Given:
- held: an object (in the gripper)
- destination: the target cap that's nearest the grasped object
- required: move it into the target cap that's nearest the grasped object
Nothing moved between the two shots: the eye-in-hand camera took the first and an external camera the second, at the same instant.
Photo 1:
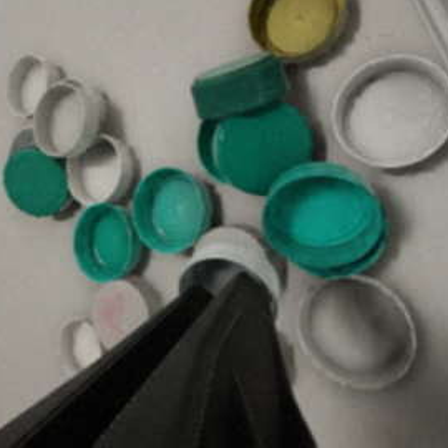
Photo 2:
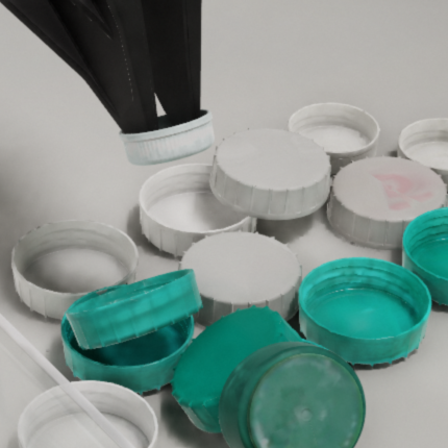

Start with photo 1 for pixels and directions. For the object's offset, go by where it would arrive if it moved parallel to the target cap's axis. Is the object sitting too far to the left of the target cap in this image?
Yes

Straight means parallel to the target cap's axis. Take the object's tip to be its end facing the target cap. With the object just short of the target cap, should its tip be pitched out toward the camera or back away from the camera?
Out toward the camera

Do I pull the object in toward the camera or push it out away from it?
Push it out away from the camera, 5 mm.

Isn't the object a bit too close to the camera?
Yes

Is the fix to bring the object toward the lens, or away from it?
Away from the lens, 5 mm.

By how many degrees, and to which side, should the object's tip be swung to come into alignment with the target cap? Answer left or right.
6 degrees, left

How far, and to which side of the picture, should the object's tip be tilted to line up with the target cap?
6° to the left
